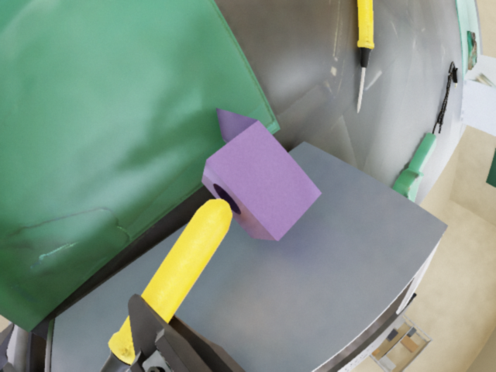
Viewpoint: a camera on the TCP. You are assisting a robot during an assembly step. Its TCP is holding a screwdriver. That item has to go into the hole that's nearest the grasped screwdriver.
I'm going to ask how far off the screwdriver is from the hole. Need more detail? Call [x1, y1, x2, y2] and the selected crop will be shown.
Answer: [100, 140, 250, 290]
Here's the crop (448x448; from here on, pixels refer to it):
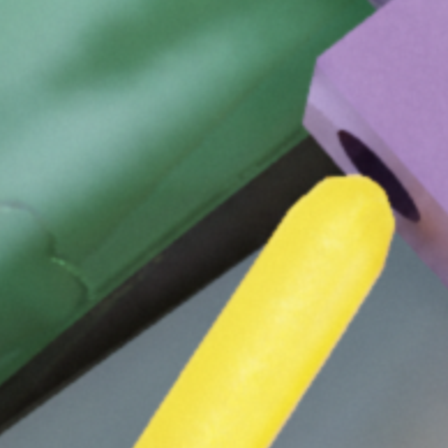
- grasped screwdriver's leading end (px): (370, 187)
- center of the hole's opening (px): (378, 177)
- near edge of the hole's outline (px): (388, 167)
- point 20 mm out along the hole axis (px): (294, 252)
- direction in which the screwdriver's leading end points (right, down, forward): [0.49, -0.74, 0.46]
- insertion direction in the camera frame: [0.71, -0.63, 0.32]
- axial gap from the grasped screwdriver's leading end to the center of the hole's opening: 2.3 mm
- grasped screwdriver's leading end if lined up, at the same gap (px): (368, 185)
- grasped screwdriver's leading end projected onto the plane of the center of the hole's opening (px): (379, 178)
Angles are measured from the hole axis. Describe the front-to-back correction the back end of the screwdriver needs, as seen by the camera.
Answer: Leaning away from the camera
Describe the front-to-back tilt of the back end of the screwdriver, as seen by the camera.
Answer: Leaning toward the camera
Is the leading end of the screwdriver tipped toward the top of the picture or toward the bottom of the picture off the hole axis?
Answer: up
